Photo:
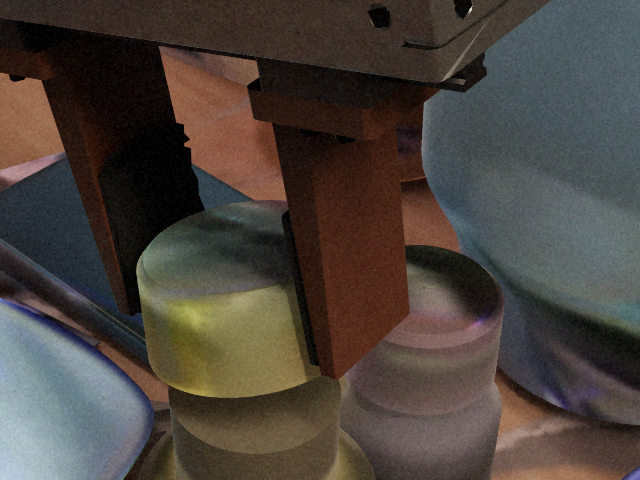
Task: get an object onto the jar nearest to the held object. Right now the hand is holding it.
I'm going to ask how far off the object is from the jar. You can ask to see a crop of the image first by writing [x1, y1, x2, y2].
[150, 180, 450, 480]
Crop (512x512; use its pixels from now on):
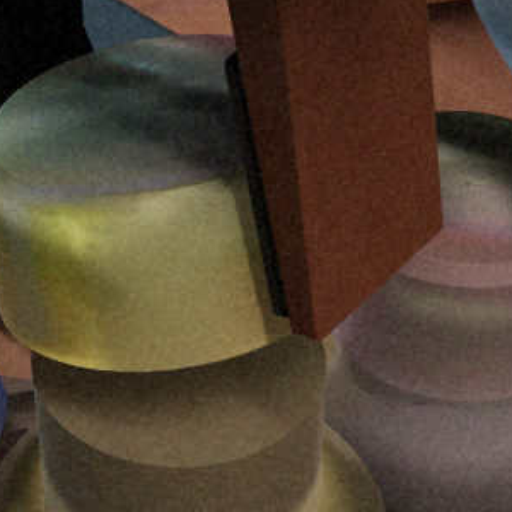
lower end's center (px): [178, 267]
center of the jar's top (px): [180, 357]
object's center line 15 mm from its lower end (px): [163, 165]
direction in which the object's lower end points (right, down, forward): [0.11, 0.89, 0.44]
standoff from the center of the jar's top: 7.8 mm
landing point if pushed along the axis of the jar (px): [179, 312]
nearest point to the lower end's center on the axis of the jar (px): [179, 312]
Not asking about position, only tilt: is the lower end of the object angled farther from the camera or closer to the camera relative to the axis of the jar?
closer
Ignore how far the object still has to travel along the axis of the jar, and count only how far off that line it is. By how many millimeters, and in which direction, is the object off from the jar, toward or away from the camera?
8.5 mm away from the camera
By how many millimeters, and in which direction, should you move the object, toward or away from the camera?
8.5 mm toward the camera
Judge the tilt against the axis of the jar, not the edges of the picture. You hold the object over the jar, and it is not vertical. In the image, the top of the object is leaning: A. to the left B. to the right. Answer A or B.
A
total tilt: 13 degrees
